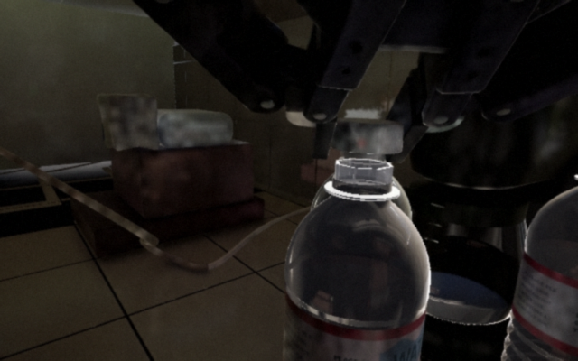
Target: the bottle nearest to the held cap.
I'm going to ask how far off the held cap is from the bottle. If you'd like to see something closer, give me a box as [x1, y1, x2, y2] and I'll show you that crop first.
[280, 100, 410, 230]
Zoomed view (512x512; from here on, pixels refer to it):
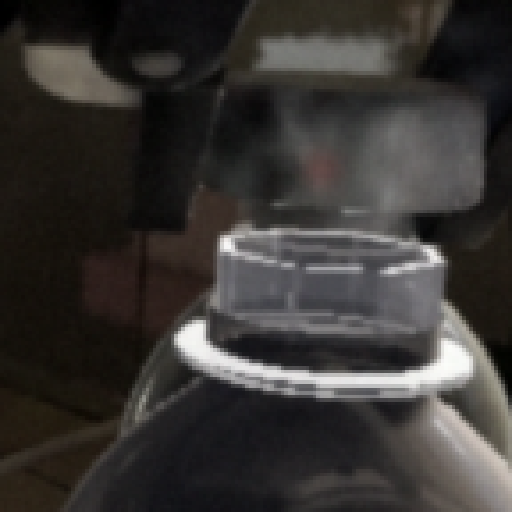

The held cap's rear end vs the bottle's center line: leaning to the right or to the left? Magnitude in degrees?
1° right

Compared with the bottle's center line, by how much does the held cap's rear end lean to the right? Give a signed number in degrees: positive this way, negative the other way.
1

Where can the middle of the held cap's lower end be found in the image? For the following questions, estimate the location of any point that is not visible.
(332, 189)

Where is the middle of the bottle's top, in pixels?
(328, 248)

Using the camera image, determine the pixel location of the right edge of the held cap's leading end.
(479, 200)

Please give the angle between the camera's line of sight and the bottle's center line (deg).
80

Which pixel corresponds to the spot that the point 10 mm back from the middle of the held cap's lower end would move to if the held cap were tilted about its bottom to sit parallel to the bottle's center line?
(340, 93)
